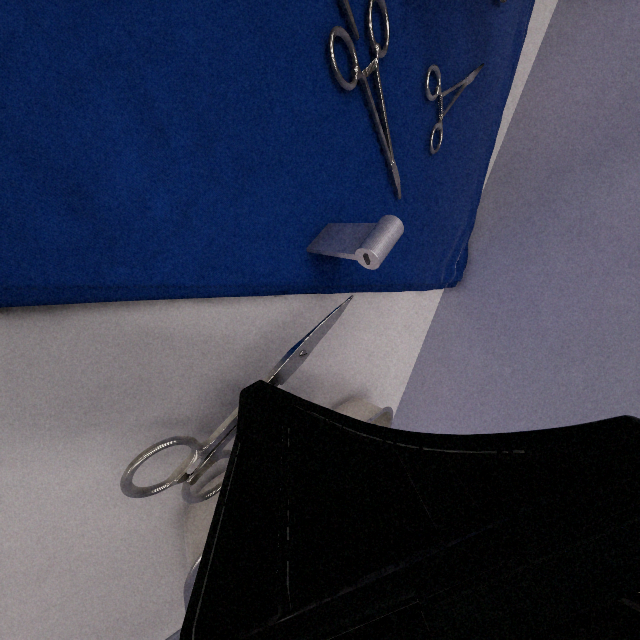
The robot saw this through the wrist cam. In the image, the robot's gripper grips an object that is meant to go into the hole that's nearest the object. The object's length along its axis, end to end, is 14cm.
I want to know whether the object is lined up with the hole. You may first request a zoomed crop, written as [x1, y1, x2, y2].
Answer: [300, 230, 410, 340]
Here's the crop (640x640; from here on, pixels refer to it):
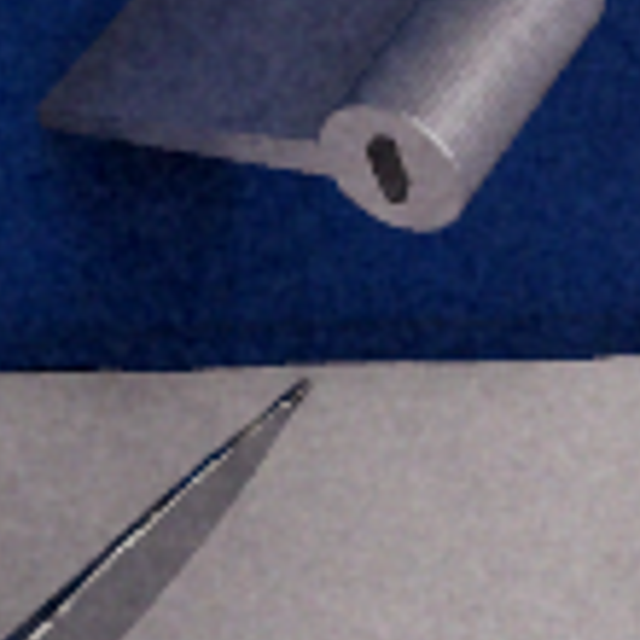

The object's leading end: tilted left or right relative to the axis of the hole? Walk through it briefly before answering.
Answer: Leading end at (308, 382)
30 mm back along its center line: (119, 585)
If it were straight, that would be at (146, 605)
The difference has a component of 33.3 px left
At about 9.99 px/mm, that's 33.3 / 9.99 = 3.3 mm
Its tail end leans asin(3.3 / 30) = 6° that way, so its leading end points right
Final answer: Right

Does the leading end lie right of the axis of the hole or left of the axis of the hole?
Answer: Right

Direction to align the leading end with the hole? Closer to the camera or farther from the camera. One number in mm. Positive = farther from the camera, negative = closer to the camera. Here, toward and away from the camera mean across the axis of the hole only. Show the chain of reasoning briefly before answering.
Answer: Leading end at (308, 382), hole at (389, 170)
Gap along the axis ≈ 23.7 mm
Pushed straight in, it lands at (422, 224)
Its miss has a component of 24.0 px farther from the camera
Scale that way ≈ 5.44 px/mm
Offset = 24.0 / 5.44 = 4.4 mm
Final answer: -4.4

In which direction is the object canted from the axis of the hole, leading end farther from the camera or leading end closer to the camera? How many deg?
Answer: 2° closer

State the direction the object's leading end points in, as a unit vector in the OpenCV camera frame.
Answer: [0.67, -0.71, 0.24]

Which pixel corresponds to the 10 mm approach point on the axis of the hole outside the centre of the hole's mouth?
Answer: (340, 236)

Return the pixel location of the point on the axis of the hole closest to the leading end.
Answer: (269, 331)
